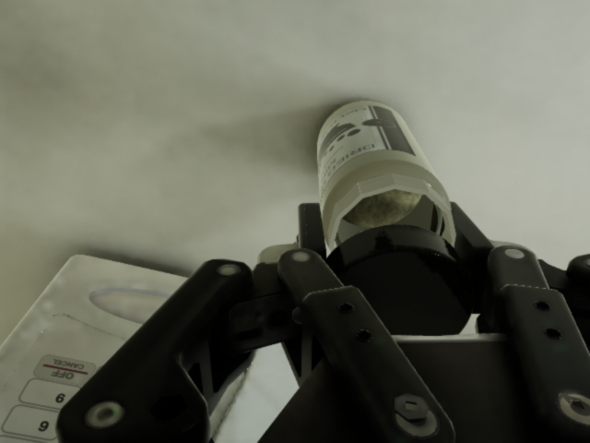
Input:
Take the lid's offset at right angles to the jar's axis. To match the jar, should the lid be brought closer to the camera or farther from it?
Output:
Closer
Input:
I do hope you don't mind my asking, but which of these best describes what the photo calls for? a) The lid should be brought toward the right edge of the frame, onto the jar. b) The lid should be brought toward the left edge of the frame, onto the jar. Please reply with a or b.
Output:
a
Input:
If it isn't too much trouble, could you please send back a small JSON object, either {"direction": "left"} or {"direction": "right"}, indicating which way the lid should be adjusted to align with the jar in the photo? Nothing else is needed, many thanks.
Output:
{"direction": "right"}
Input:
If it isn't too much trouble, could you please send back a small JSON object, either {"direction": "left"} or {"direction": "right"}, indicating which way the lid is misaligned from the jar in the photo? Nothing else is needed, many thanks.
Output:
{"direction": "left"}
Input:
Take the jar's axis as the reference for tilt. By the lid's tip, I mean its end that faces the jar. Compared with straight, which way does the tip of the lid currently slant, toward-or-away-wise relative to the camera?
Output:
Toward the camera
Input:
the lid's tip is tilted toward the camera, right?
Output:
yes
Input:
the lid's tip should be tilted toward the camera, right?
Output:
no
